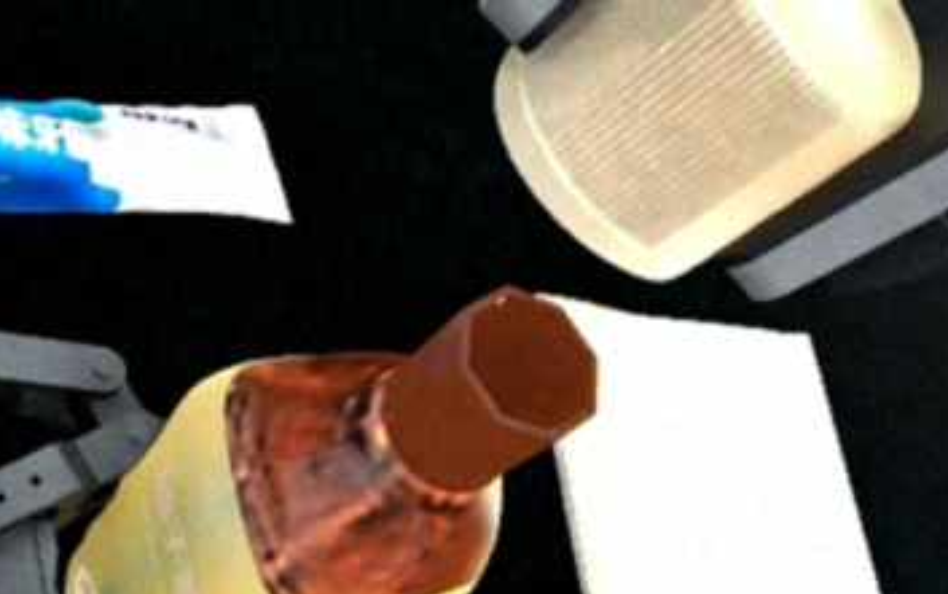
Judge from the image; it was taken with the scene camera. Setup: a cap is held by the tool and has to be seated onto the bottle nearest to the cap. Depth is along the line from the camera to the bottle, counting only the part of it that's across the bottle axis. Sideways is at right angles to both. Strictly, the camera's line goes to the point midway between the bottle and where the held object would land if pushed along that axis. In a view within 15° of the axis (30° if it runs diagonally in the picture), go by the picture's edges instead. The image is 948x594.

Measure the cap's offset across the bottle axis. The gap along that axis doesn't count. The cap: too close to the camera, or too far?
Too close
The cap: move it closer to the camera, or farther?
Farther
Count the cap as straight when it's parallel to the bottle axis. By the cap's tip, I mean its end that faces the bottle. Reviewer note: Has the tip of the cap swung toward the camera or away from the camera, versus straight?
The tip has swung 7° toward the camera.
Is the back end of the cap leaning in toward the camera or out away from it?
away
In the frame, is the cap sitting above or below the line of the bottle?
Above
